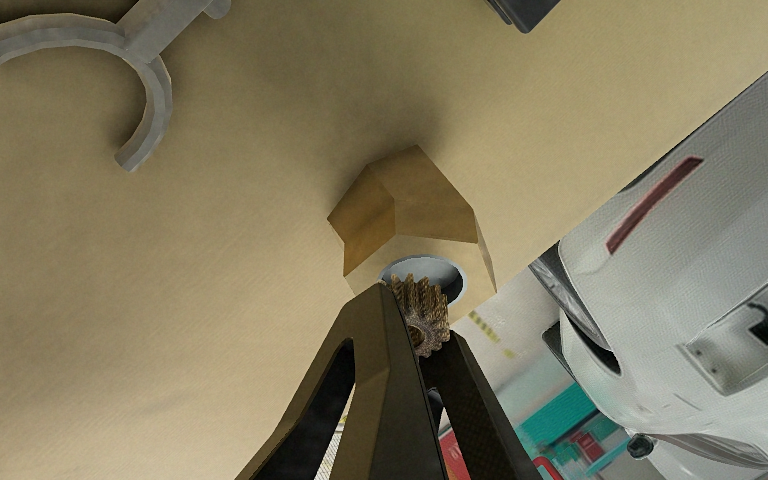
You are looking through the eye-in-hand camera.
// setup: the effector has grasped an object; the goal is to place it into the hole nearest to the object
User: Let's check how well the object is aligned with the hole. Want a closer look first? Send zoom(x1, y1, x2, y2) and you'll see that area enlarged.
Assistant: zoom(290, 170, 500, 380)
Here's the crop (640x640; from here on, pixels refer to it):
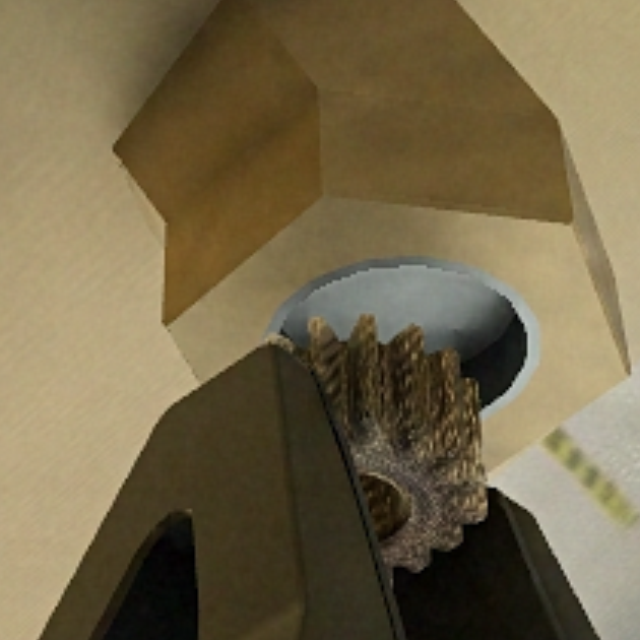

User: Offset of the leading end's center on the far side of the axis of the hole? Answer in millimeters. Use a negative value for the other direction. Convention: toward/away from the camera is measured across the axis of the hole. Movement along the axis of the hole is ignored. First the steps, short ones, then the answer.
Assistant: Leading end at [350, 408], hole at [400, 352]
Gap along the axis ≈ 8.6 mm
Pushed straight in, it lands at [346, 328]
Its miss has a component of 27.1 px to the near side
Scale that way ≈ 7.77 px/mm
Offset = 27.1 / 7.77 = 3.5 mm
Answer: -3.5

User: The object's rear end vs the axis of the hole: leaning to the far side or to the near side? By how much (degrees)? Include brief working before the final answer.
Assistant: If it were straight, the object would be seen about 51° from end-on
It's seen about 46° from end-on
Its rear end leans 51 - 46 = 5° to the near side, so its leading end points to the far side
Answer: near side, 5 degrees
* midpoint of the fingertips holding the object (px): [346, 461]
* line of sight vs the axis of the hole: 49 degrees
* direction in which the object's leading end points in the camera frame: [0.00, -0.64, 0.76]
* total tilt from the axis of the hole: 5 degrees
